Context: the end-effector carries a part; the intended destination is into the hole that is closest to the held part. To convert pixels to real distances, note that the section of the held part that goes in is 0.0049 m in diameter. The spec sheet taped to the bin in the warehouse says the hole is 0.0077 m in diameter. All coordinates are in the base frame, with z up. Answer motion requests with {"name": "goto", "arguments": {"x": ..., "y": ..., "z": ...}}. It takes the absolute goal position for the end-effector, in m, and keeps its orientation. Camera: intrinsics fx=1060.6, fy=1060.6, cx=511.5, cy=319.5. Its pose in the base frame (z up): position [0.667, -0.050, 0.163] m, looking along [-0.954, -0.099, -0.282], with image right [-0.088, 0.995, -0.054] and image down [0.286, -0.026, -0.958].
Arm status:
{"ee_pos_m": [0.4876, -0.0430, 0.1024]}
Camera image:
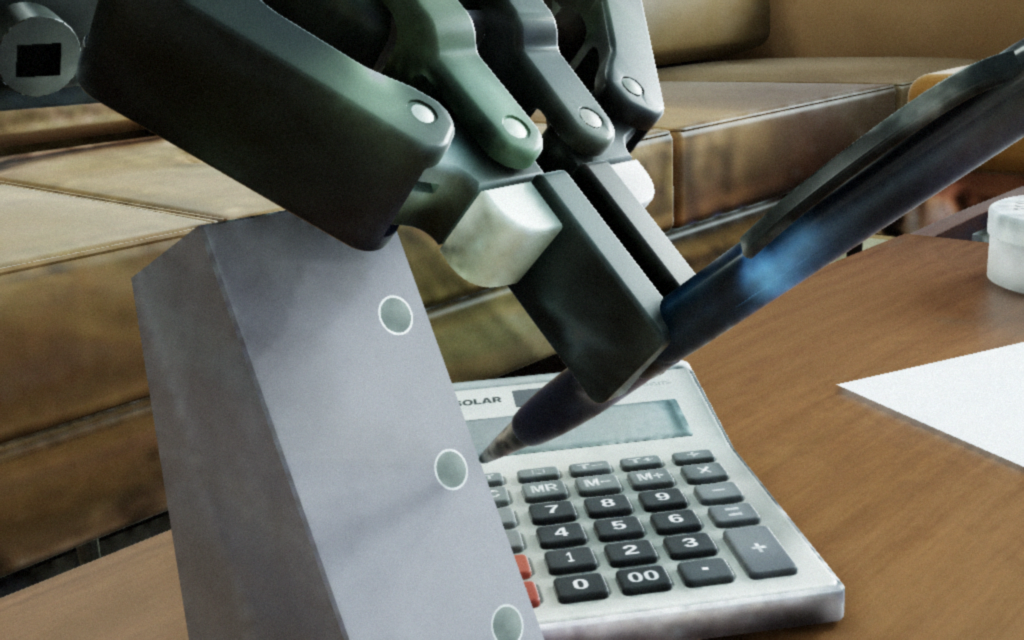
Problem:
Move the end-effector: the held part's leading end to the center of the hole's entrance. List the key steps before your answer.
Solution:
Now at [0.4876, -0.0430, 0.1024]
Move by [0.0034, -0.0059, -0.0005]
x: 0.4876 + 0.0034 = 0.4910
y: -0.0430 - 0.0059 = -0.0489
z: 0.1024 - 0.0005 = 0.1019
So: {"name": "goto", "arguments": {"x": 0.4910, "y": -0.0489, "z": 0.1019}}
